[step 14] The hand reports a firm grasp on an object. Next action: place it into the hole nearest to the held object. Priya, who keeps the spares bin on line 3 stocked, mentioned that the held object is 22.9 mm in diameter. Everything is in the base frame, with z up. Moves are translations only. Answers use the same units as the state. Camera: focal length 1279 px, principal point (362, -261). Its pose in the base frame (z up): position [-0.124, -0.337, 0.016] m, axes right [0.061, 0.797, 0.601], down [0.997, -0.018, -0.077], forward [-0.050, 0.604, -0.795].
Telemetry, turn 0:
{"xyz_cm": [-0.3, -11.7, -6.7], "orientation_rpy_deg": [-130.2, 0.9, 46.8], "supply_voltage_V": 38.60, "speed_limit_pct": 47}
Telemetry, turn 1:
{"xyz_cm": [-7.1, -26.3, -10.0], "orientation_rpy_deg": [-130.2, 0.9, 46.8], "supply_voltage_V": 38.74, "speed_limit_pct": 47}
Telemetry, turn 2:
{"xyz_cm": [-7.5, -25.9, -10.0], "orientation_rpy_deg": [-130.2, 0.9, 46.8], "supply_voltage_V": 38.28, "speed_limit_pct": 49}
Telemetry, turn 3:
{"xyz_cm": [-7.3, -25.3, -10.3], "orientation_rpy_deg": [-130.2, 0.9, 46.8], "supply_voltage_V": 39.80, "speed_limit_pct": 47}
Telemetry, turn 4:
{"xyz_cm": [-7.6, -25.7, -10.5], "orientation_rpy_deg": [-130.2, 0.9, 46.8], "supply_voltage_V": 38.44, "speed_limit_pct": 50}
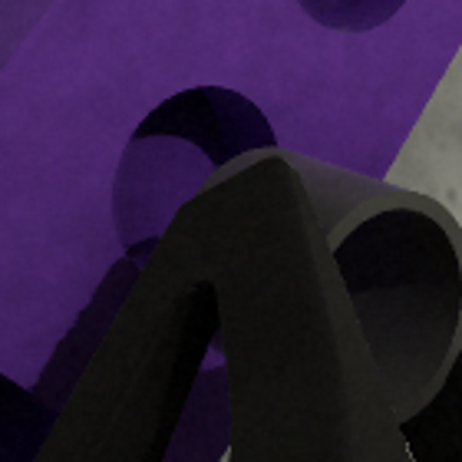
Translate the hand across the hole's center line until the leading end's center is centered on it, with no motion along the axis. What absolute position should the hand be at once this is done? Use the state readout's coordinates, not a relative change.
[-8.1, -25.7, -10.5]
